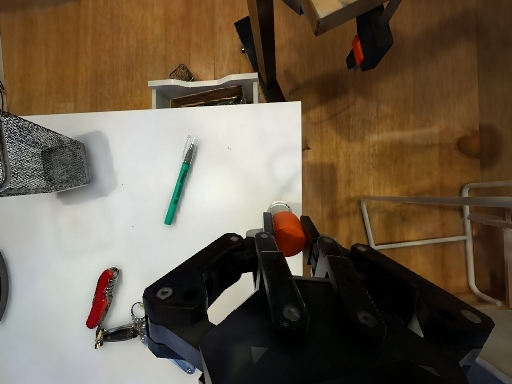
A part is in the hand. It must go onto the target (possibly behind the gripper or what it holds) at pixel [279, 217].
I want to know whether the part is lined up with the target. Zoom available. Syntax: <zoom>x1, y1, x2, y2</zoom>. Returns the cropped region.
<zoom>220, 150, 320, 250</zoom>
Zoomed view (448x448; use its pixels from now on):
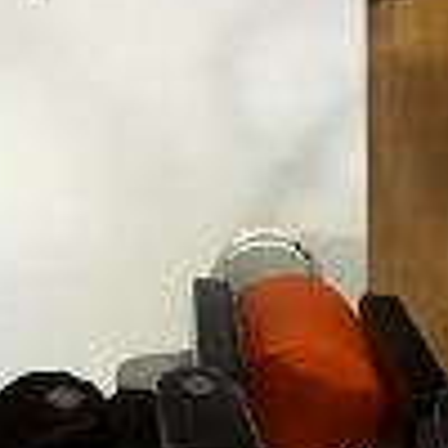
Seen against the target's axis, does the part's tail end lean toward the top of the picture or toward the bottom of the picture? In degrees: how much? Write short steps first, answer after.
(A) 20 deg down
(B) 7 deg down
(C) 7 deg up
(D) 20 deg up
Leading end at (286, 339)
20 mm back along its center line: (299, 396)
If it were straight, that would be at (290, 356)
The difference has a component of 41.4 px toward the bottom of the picture
At about 5.92 px/mm, that's 41.4 / 5.92 = 7.0 mm
Its tail end leans asin(7.0 / 20) = 20° that way, so its leading end points toward the top of the picture
Answer: A
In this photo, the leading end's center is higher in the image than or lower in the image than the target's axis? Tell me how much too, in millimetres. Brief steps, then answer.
Leading end at (286, 339), target at (267, 303)
Gap along the axis ≈ 11.1 mm
Pushed straight on, it lands at (284, 330)
Its miss has a component of 27.1 px toward the bottom of the picture
Scale that way ≈ 4.91 px/mm
Offset = 27.1 / 4.91 = 5.5 mm
Answer: 5.5 mm lower
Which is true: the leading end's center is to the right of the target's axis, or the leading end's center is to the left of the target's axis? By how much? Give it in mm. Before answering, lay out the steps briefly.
Leading end at (286, 339), target at (267, 303)
Gap along the axis ≈ 11.1 mm
Pushed straight on, it lands at (284, 330)
Its miss has a component of 17.1 px right
Scale that way ≈ 4.94 px/mm
Offset = 17.1 / 4.94 = 3.5 mm
Answer: 3.5 mm right
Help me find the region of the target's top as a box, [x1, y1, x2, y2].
[208, 244, 326, 362]
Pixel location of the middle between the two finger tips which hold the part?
(286, 335)
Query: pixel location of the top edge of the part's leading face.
(289, 273)
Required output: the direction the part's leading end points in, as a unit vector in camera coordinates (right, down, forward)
[0.02, -0.33, 0.94]
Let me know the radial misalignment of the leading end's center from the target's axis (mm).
6.5
